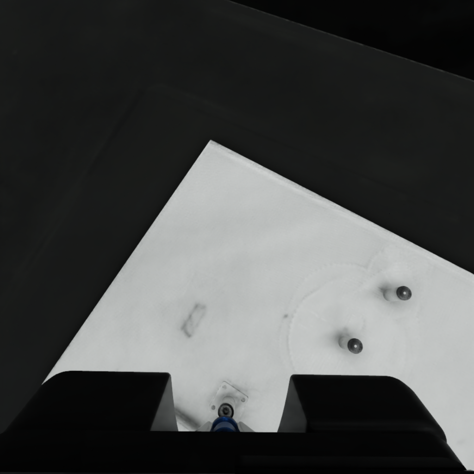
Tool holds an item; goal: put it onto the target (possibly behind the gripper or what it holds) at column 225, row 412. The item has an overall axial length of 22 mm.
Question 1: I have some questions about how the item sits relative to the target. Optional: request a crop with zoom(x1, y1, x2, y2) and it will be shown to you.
zoom(170, 374, 270, 474)
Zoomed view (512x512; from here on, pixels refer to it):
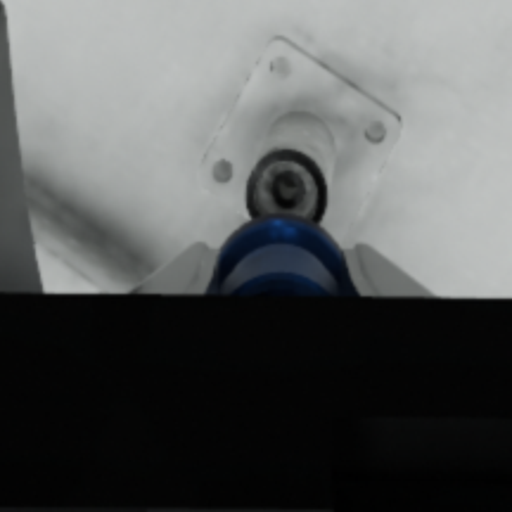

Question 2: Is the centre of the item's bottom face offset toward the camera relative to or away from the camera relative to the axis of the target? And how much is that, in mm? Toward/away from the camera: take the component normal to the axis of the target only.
away, 7.2 mm

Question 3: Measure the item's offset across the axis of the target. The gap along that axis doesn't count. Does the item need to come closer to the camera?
Yes.

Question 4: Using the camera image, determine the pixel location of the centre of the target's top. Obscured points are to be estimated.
(286, 196)

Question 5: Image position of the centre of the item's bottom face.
(279, 293)

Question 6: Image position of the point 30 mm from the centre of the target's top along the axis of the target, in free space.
(251, 318)

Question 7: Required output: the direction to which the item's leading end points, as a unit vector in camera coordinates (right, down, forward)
[-0.04, 0.26, 0.97]

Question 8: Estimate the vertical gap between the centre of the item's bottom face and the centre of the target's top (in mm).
3.6 mm

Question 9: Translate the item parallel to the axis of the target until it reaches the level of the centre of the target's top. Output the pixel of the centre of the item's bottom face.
(282, 279)
